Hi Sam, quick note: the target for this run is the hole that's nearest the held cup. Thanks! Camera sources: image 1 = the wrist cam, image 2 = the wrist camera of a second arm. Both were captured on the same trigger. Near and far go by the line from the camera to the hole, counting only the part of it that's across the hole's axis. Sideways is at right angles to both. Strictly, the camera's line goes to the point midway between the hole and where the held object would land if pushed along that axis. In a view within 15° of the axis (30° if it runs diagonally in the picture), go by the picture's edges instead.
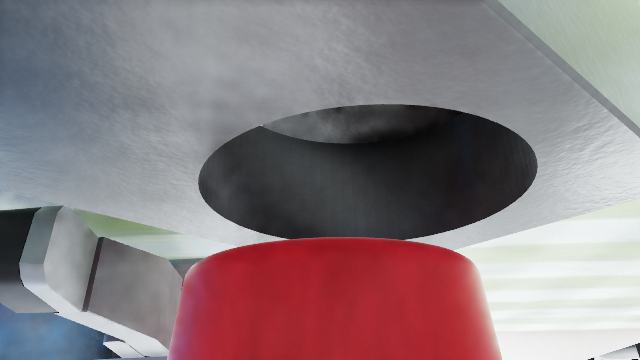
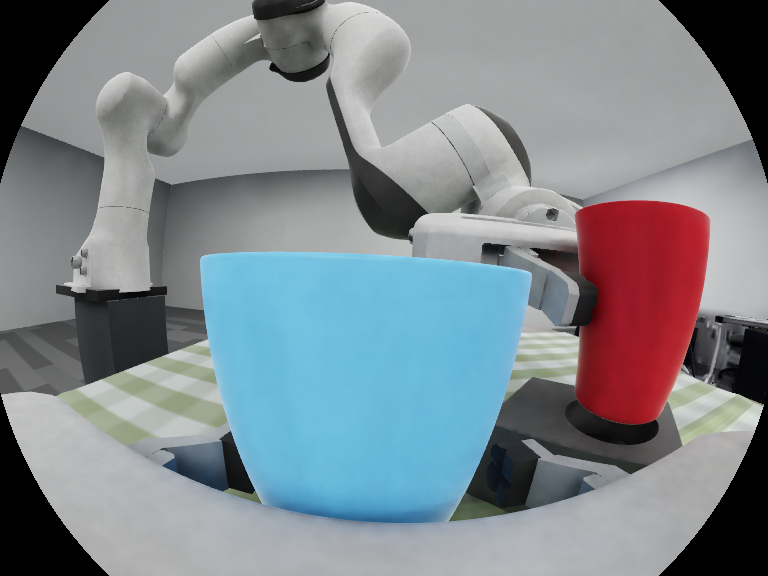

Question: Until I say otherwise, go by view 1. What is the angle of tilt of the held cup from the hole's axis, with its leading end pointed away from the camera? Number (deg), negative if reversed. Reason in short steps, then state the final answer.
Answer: Leading end at (331, 272)
10 mm back along its center line: (332, 334)
If it were straight, that would be at (333, 333)
The difference has a component of 0.6 px away from the camera
At about 1.04 px/mm, that's 0.6 / 1.04 = 0.6 mm
Its back end leans asin(0.6 / 10) = 3° that way, so its leading end points toward the camera
So: -3

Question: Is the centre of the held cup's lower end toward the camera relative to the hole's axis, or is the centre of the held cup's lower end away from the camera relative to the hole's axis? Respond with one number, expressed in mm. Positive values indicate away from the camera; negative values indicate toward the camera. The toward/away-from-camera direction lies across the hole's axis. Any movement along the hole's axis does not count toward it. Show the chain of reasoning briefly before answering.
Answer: View 1: leading end at (331, 272), hole at (364, 192)
View 2: leading end at (617, 401), hole at (612, 417)
Let g be the gap along the axis, d the offset away from view 1's camera, and s the offset to the right in view 1
s ≈ -6.1 mm
In view 1 it looks 12.8 mm out along the axis: 0.92 g + 0.39 d + 0.01 s = 12.8
In view 2 it looks 0.2 mm across the axis (right is positive): 0.78 d + 0.63 s = 0.2
Solving: g = 11.8 mm, d = 5.2 mm
So: +5.2
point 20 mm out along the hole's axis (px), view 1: (371, 314)
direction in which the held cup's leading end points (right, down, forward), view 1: [-0.02, -0.93, 0.37]
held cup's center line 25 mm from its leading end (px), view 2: (631, 349)
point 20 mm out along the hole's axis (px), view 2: (623, 380)
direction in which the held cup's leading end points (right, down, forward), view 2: [-0.04, 0.99, 0.10]
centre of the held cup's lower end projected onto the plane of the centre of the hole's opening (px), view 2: (610, 423)
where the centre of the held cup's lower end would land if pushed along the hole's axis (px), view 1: (329, 205)
